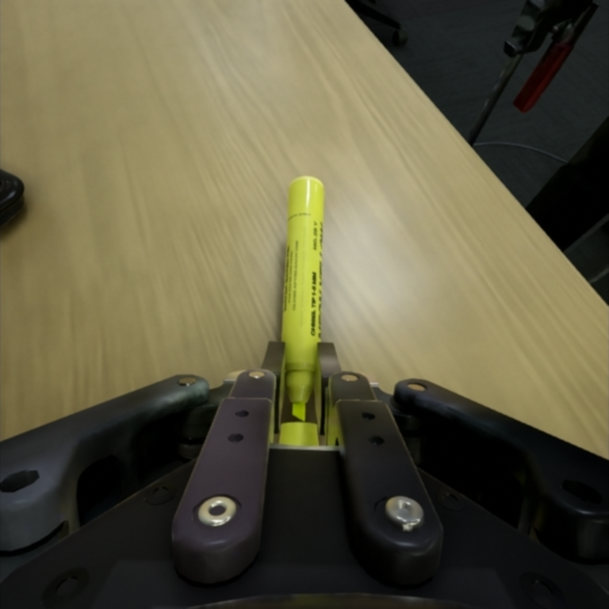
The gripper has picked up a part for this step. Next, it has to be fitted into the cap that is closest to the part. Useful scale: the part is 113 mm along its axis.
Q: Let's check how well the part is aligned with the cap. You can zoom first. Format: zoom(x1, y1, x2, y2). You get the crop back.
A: zoom(260, 350, 360, 450)
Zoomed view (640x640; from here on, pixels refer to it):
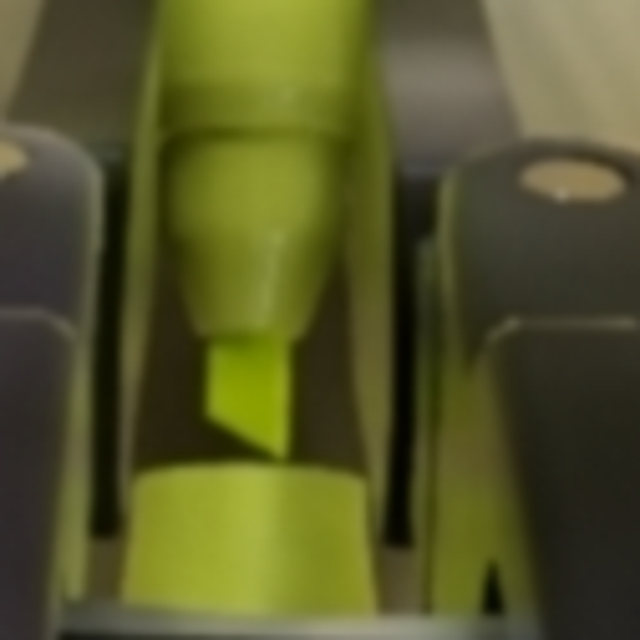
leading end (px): (260, 459)
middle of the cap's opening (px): (249, 483)
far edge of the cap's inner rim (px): (249, 497)
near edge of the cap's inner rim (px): (249, 467)
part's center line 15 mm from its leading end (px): (268, 215)
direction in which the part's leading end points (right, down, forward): [-0.03, 0.94, -0.33]

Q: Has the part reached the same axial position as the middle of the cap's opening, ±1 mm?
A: yes
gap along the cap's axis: 0.8 mm
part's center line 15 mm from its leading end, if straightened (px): (263, 220)
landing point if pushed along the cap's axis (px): (260, 472)

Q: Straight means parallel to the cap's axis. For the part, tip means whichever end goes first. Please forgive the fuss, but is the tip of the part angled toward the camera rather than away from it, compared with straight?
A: No

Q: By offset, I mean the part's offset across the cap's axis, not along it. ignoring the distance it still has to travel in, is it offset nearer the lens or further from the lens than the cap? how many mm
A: nearer the lens, 4.5 mm

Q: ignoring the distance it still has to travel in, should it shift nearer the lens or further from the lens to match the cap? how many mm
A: further from the lens, 4.5 mm
